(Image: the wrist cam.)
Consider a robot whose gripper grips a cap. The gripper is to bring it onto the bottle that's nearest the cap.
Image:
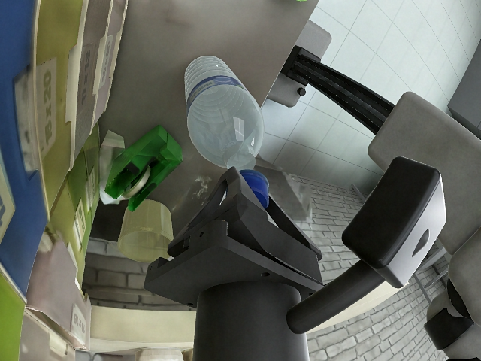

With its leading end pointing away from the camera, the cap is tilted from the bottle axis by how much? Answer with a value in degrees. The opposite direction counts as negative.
5
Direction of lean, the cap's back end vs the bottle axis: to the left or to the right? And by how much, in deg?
14 deg left
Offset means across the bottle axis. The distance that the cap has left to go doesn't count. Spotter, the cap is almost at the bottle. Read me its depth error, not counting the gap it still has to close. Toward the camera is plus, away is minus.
-5.6 mm
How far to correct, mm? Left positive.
-2.0 mm
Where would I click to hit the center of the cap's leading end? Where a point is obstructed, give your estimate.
(247, 186)
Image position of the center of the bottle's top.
(241, 164)
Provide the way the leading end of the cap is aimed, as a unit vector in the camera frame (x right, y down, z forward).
[0.04, -0.65, 0.76]
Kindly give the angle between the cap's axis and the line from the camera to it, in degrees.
42
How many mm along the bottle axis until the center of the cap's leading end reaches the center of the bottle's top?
22.9 mm
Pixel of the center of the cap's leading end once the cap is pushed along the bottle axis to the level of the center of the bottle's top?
(240, 169)
